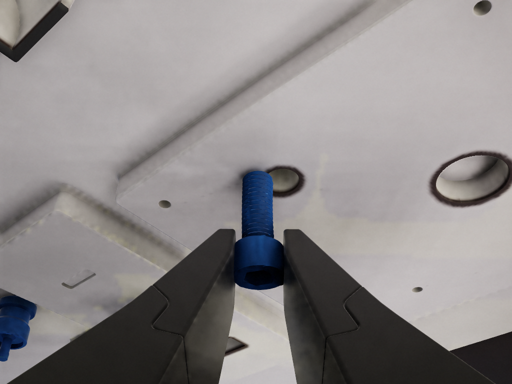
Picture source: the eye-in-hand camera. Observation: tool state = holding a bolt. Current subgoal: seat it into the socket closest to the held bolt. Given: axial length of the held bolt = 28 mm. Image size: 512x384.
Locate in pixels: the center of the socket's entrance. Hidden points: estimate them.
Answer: (281, 181)
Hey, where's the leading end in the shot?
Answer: (257, 180)
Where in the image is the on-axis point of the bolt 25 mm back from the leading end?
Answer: (258, 267)
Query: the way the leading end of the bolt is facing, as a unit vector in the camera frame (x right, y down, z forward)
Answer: [-0.01, -0.81, 0.58]
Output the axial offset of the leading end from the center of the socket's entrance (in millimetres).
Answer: 1 mm
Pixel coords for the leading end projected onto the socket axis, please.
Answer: (281, 185)
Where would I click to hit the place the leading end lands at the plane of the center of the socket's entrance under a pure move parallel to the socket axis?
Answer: (257, 176)
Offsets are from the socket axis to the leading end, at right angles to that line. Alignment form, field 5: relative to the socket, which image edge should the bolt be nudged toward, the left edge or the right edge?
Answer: Right edge
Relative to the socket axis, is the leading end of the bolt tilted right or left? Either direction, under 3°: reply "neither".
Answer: neither
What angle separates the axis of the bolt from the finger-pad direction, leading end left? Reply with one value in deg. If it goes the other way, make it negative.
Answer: 1
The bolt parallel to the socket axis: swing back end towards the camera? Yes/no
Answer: Yes
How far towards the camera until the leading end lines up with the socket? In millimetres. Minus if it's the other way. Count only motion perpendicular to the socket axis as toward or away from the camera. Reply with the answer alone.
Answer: -2
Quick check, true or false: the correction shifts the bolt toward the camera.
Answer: False
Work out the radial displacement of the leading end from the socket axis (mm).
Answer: 6 mm
